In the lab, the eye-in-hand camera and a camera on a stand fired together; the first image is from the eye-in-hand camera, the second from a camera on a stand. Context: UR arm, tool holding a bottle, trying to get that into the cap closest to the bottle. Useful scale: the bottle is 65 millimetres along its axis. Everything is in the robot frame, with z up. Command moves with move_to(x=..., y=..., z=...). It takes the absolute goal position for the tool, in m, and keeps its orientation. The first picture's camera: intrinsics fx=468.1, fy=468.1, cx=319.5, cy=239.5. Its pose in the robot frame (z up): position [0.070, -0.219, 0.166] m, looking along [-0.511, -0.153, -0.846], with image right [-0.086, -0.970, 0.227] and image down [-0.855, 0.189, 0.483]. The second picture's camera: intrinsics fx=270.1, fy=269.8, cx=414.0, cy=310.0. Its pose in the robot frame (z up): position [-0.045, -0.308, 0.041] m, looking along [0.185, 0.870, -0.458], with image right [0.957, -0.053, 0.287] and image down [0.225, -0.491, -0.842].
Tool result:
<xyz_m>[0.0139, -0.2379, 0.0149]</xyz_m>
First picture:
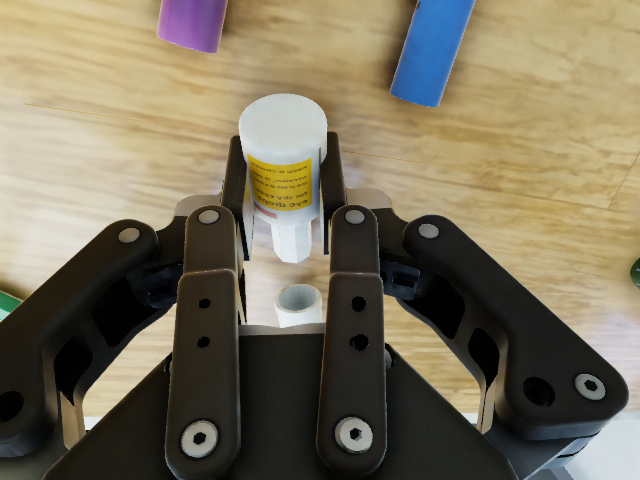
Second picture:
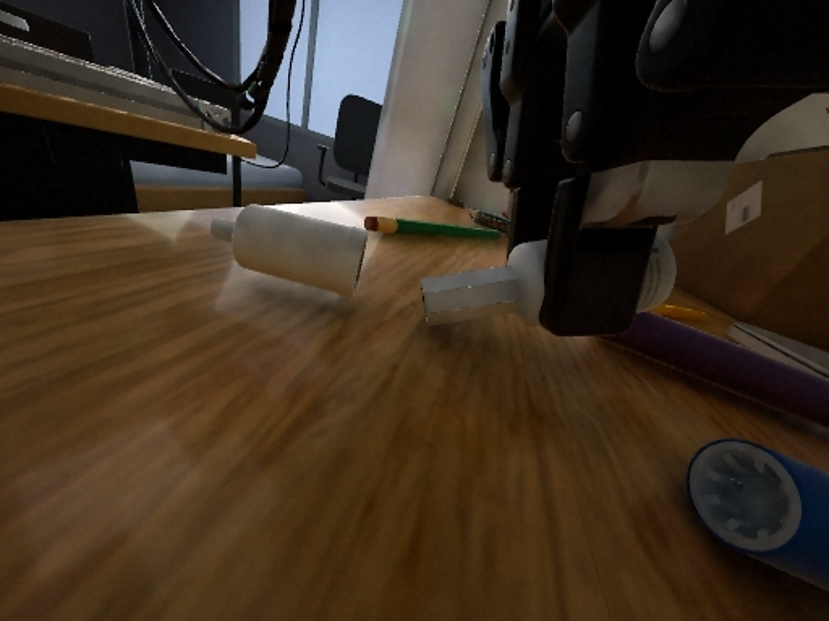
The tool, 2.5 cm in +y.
move_to(x=0.0139, y=-0.2129, z=0.0149)
